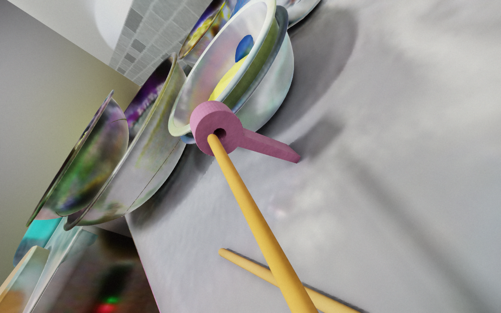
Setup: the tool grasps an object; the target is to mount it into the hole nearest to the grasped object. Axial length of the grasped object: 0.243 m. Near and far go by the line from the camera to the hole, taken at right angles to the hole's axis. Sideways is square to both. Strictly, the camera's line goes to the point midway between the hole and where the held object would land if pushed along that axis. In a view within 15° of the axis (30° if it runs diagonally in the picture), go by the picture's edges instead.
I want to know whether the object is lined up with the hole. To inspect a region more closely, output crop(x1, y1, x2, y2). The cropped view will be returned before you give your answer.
crop(150, 90, 250, 190)
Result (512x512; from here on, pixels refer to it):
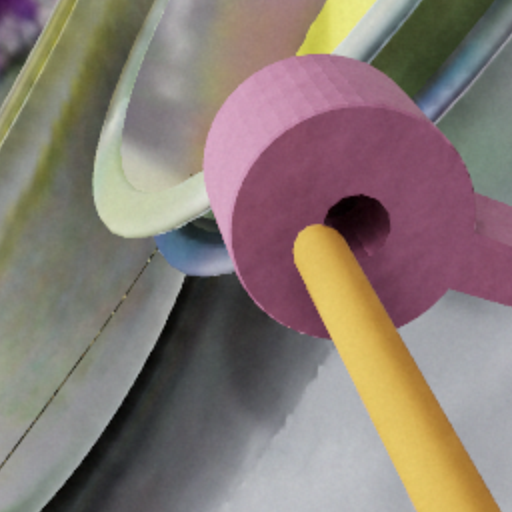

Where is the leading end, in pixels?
[315, 243]

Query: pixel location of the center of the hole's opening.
[356, 227]

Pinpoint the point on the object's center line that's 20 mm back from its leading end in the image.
[363, 333]

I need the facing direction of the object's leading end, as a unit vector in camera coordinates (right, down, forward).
[-0.38, -0.55, 0.74]

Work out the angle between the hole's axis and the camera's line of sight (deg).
25

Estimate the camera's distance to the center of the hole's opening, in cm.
17.4 cm

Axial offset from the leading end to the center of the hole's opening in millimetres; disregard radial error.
8.4 mm

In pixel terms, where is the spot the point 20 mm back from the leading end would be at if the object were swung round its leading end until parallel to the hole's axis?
[351, 310]

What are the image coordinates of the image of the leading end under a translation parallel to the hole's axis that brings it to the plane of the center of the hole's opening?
[302, 218]

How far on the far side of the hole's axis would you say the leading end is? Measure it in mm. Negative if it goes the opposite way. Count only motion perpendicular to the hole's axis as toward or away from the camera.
-4.7

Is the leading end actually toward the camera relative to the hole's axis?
yes

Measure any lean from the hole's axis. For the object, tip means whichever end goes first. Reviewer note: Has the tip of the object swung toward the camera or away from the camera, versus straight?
The tip has swung 10° toward the camera.

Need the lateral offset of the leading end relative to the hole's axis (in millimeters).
7.2
